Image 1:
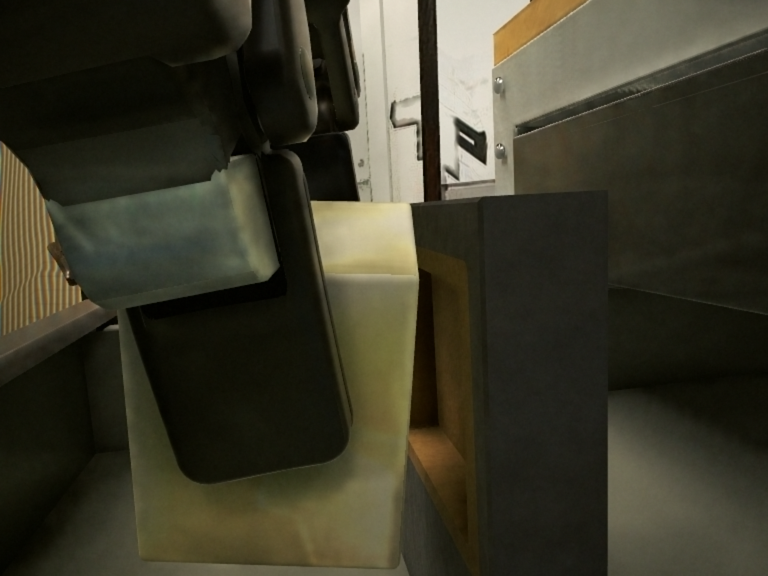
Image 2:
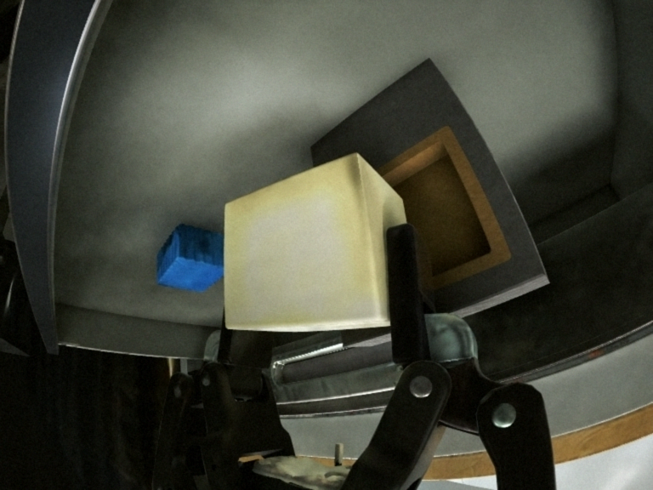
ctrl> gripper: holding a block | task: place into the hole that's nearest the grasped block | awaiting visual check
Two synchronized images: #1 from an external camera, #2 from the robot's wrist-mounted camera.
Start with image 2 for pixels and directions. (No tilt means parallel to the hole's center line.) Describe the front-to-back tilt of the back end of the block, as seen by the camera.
Leaning toward the camera

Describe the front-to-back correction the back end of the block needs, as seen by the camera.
Leaning away from the camera

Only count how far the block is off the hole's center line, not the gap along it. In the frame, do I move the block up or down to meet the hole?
up

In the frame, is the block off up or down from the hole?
down

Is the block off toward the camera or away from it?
away

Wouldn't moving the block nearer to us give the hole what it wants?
Yes

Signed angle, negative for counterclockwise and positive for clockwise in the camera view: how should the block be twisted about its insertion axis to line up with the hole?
-10°

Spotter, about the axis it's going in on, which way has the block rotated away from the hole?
Clockwise

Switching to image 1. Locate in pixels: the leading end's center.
x=406, y=351

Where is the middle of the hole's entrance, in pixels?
x=423, y=373

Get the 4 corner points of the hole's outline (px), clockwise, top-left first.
x=393, y=256, x=458, y=280, x=468, y=546, x=402, y=428

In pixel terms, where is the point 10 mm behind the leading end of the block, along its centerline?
x=351, y=348

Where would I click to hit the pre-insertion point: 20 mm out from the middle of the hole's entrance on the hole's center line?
x=335, y=382

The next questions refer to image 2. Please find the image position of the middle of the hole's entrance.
x=401, y=223

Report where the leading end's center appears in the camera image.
x=346, y=270

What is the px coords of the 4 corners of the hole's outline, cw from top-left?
x=337, y=205, x=442, y=138, x=491, y=251, x=356, y=307

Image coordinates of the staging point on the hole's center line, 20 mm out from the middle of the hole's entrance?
x=370, y=207

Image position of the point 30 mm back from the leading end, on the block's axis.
x=301, y=256

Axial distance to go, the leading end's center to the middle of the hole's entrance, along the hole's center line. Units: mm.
8.6 mm

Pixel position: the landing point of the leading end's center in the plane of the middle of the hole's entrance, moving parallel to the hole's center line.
x=360, y=273

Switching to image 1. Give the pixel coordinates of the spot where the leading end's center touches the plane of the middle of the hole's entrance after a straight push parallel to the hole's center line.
x=452, y=347
